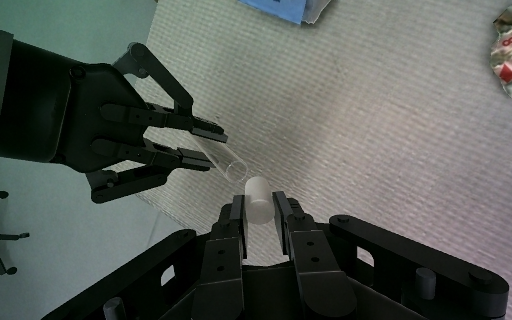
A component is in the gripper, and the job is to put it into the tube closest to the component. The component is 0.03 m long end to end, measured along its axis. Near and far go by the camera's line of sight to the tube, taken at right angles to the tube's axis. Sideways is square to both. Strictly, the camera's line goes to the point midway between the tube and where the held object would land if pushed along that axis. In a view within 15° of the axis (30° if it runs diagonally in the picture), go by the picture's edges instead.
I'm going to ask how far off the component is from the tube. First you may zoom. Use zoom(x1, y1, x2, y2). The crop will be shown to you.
zoom(200, 140, 320, 260)
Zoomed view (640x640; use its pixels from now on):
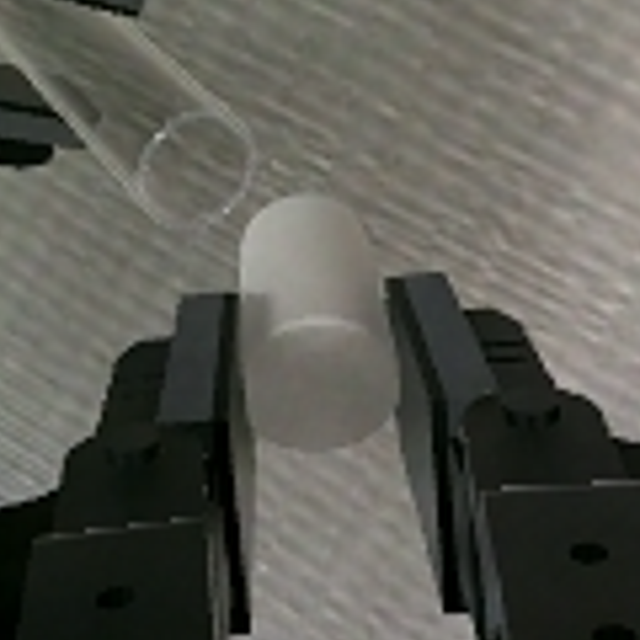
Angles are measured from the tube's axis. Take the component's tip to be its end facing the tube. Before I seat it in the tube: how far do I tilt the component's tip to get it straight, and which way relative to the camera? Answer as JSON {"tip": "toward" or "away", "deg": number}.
{"tip": "toward", "deg": 15}
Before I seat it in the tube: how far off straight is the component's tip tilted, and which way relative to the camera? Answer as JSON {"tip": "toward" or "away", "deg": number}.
{"tip": "away", "deg": 15}
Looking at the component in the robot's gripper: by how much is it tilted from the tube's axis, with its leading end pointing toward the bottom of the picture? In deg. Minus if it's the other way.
-21
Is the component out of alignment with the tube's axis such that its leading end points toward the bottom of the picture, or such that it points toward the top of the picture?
Up
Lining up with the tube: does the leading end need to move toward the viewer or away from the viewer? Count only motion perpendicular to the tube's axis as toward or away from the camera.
Away
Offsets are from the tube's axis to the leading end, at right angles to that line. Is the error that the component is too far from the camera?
No
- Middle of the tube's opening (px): (199, 171)
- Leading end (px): (303, 242)
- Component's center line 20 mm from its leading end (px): (313, 336)
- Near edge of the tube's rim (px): (165, 138)
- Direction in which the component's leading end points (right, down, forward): [-0.06, -0.47, 0.88]
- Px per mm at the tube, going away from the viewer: 5.2
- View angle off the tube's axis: 37°
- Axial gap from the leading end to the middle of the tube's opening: 33.5 mm
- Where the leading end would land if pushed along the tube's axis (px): (195, 138)
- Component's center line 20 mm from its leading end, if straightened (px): (384, 320)
